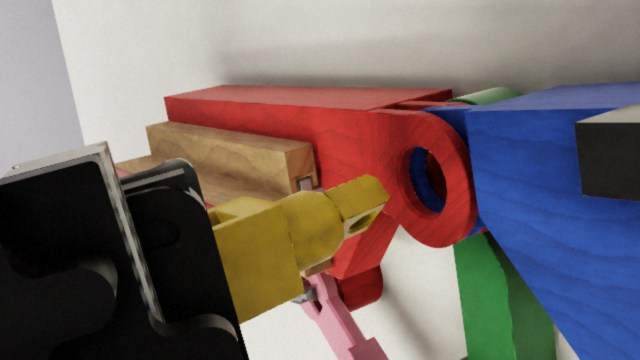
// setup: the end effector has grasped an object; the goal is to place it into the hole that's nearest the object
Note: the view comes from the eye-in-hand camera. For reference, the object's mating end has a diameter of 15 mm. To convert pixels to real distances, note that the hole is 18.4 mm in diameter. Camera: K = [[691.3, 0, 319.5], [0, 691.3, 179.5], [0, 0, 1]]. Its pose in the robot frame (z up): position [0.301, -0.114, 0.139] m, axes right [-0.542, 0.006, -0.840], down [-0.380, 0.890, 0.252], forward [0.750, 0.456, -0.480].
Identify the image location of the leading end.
[375, 198]
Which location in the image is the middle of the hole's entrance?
[420, 182]
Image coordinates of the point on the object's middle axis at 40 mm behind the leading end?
[242, 256]
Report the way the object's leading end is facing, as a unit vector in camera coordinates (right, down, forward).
[0.81, -0.32, 0.49]
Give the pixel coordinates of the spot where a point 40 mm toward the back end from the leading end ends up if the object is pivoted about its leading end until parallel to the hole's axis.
[237, 244]
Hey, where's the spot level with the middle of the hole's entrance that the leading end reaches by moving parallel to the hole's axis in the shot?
[405, 188]
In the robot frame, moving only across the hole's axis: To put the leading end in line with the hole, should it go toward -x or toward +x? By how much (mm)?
-x, 5.7 mm
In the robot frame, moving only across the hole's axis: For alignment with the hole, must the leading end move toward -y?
yes
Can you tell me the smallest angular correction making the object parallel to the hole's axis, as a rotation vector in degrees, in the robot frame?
[3, 3, 0]
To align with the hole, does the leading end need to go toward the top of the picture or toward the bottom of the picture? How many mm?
up, 0.5 mm
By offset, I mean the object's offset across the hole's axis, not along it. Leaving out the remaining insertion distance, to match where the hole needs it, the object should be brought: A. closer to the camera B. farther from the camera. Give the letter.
A
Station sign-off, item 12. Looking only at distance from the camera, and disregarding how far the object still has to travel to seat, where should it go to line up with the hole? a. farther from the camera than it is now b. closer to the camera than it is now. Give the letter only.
b
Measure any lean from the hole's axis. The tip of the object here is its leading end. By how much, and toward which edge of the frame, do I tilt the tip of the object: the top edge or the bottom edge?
4.2° toward the bottom edge
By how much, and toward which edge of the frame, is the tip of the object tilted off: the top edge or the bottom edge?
4.2° toward the top edge
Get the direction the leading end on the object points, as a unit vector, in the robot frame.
[0.05, -0.05, -1.00]
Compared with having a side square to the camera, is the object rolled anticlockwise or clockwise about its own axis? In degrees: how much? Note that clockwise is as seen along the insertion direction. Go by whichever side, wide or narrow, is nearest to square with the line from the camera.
anticlockwise, 18.8°
